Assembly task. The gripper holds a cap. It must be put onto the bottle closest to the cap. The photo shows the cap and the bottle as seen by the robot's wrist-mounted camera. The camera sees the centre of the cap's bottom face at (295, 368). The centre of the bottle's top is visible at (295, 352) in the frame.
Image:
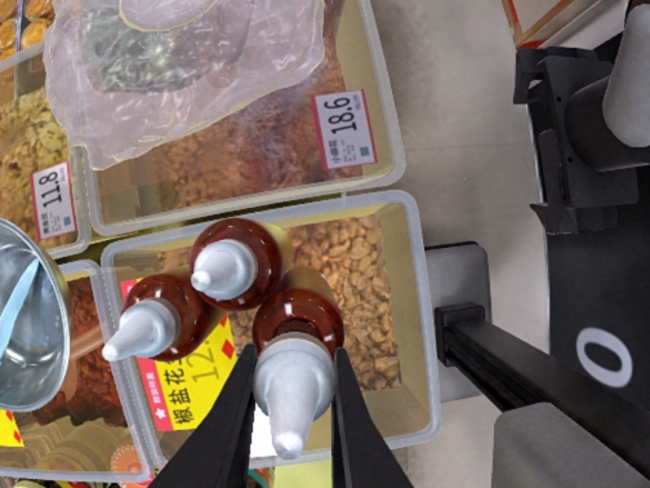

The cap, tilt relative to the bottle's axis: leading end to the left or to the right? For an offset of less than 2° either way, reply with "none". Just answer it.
none

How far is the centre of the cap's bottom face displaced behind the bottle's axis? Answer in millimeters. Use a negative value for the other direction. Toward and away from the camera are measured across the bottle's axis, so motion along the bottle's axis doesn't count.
-5.3

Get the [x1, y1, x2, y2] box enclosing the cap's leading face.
[257, 331, 333, 402]

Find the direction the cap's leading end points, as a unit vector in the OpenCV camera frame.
[0.01, -0.13, 0.99]

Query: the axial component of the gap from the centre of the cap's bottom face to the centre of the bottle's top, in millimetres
38.2 mm

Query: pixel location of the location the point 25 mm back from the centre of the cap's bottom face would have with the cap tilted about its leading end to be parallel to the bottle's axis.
(291, 394)

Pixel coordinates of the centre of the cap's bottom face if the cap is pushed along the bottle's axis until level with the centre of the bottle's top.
(298, 341)
